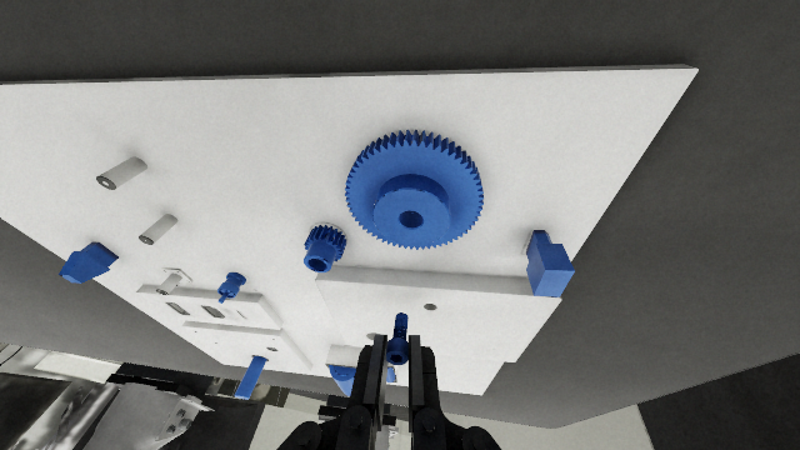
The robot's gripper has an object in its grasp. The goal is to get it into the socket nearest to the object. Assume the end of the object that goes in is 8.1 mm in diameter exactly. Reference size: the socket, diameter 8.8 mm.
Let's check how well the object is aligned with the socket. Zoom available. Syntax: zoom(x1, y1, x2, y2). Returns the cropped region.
zoom(330, 260, 460, 390)
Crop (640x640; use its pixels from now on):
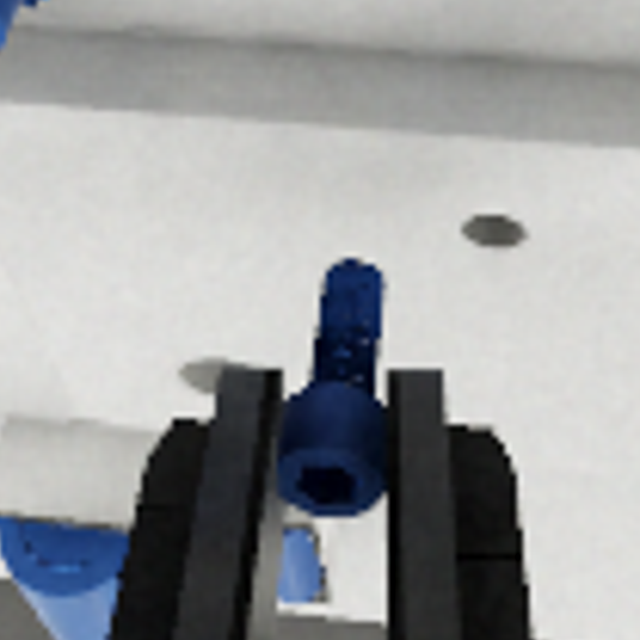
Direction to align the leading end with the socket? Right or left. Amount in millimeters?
right, 17.8 mm
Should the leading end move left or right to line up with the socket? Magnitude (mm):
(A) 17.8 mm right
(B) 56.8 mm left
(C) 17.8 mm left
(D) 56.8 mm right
A
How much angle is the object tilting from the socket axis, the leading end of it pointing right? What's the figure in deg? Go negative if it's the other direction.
-1
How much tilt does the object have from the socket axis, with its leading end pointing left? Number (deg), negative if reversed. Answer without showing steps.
1
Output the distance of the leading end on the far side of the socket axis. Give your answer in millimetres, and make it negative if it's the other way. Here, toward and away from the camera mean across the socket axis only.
-4.3
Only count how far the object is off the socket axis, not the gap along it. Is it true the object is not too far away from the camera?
Yes
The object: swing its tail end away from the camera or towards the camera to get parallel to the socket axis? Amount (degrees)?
away, 15 degrees
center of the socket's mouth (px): [493, 232]
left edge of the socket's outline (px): [460, 229]
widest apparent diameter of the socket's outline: 66 px
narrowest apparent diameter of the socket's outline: 33 px
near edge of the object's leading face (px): [355, 255]
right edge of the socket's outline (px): [527, 236]
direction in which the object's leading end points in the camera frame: [0.10, -0.47, 0.87]
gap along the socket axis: 10.7 mm
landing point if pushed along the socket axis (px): [363, 203]
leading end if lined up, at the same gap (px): [491, 308]
